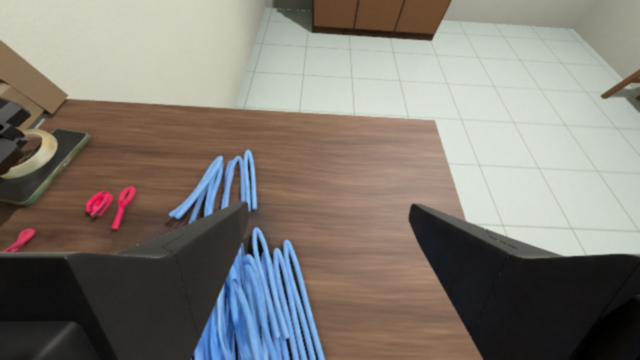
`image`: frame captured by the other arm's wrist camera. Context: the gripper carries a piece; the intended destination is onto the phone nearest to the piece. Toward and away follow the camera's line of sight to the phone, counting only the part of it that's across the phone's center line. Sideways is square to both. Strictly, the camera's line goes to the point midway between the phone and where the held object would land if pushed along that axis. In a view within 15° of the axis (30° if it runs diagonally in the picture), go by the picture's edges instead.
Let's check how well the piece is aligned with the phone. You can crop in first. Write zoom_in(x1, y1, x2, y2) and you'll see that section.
zoom_in(0, 90, 160, 250)
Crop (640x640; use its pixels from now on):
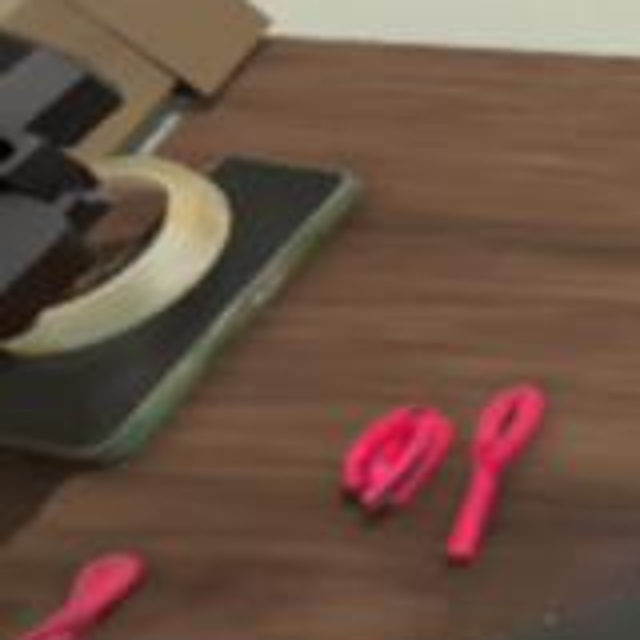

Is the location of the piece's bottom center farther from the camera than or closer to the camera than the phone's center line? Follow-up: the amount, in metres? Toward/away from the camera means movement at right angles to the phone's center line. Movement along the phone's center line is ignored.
Unclear from this view: somewhere between 0.003 m closer and 0.008 m farther. A closer look or another angle would help.

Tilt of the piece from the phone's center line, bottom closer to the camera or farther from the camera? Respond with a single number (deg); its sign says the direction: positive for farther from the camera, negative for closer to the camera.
-0.8

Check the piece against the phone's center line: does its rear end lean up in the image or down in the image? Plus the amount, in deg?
1.0 degrees down

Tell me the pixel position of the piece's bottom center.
(107,258)

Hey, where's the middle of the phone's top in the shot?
(164,288)

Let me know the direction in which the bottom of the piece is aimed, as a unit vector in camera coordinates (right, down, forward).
[-0.03, 0.46, 0.89]

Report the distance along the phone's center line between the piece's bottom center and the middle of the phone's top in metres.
0.021 m

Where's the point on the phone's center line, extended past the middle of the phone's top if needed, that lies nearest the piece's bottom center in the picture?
(114,264)

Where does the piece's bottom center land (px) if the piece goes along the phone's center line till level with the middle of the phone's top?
(157,283)
